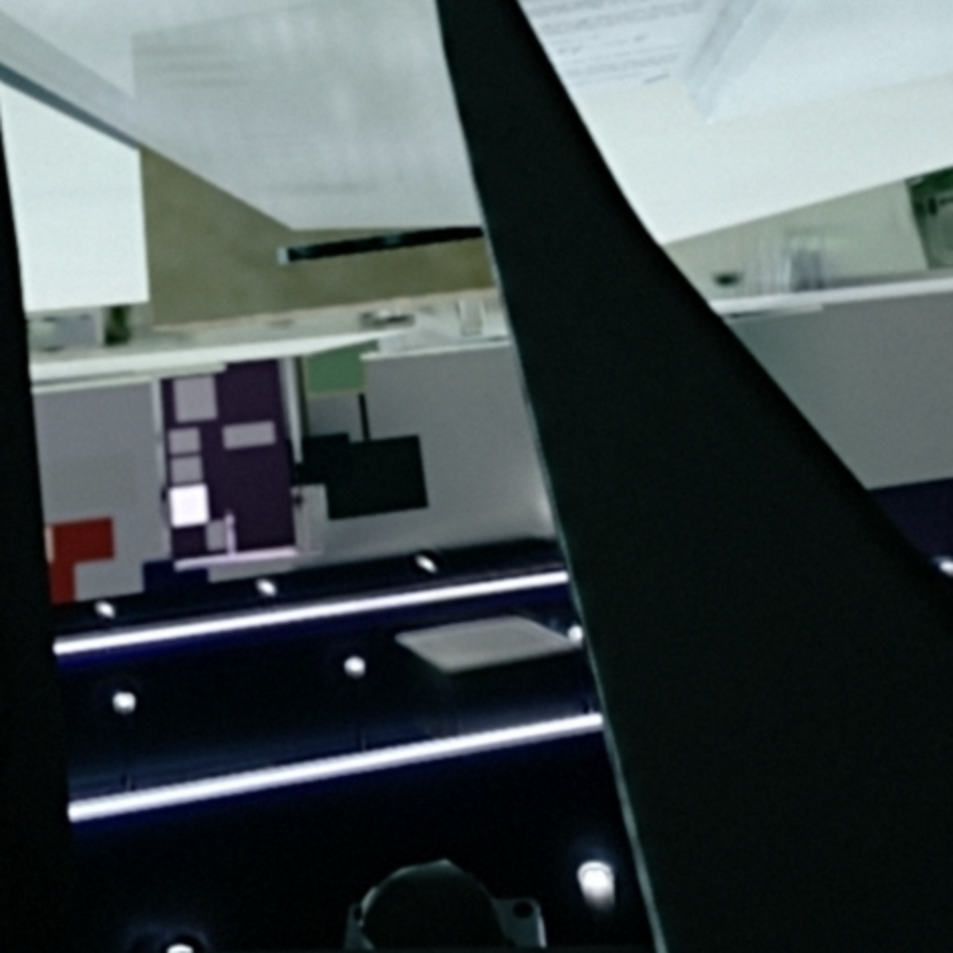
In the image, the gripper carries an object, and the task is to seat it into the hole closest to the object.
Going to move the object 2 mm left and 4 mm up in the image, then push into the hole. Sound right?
Not yet. That move goes the wrong way. Twist the object 6 degrees counterclockwise, as seen from its tail end. Shift the object 2 mm left and 4 mm down in the image. Then slide it straight in.
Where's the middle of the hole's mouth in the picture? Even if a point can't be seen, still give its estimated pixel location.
x=383, y=242
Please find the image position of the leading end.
x=389, y=222
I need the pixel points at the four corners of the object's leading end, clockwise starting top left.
x=293, y=220, x=488, y=215, x=489, y=224, x=293, y=229
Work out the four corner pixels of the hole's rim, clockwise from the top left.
x=286, y=247, x=482, y=221, x=485, y=237, x=287, y=262
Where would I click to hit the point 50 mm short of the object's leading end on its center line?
x=355, y=187
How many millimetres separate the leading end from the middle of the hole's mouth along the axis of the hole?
Unclear from nearly end-on: probably 0 to 17 mm. A look from the side would settle it.
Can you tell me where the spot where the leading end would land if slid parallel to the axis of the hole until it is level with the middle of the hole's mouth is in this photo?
x=391, y=224
